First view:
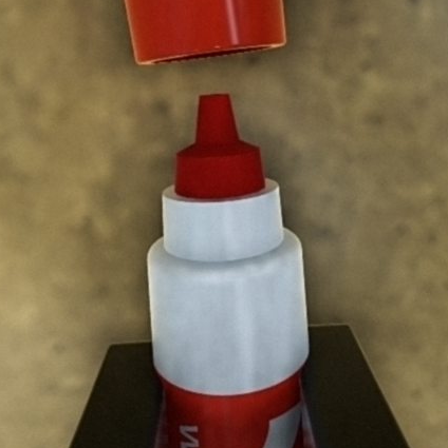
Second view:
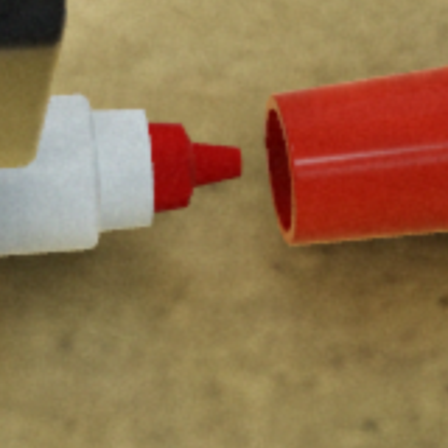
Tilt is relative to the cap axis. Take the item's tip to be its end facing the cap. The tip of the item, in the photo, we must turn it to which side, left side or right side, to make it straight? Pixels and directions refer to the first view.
left
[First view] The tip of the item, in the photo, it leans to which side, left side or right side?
right
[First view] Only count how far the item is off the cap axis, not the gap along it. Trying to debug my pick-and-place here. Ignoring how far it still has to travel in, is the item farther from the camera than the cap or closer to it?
Closer
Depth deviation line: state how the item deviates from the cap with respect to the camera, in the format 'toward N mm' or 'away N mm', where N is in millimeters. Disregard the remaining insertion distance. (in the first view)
toward 1.7 mm
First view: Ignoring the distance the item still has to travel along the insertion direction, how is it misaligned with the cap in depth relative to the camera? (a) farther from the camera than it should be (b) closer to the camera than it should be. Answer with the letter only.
b
